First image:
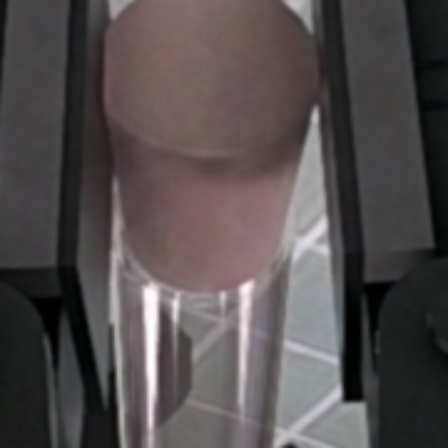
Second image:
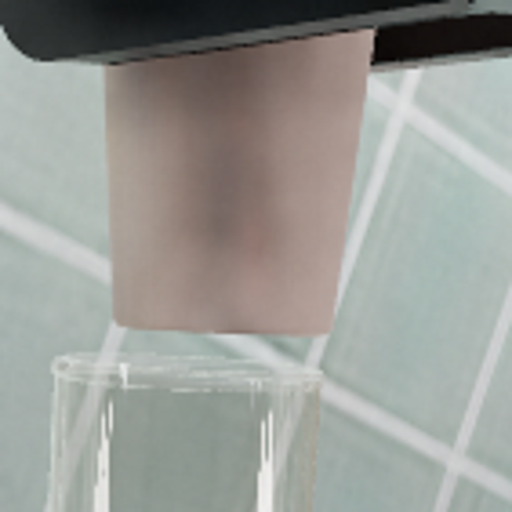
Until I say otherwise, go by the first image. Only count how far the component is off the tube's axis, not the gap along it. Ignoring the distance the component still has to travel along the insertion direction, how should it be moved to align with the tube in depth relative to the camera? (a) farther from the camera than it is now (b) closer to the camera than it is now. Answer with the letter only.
a

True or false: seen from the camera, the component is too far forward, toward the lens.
True

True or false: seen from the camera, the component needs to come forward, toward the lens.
False
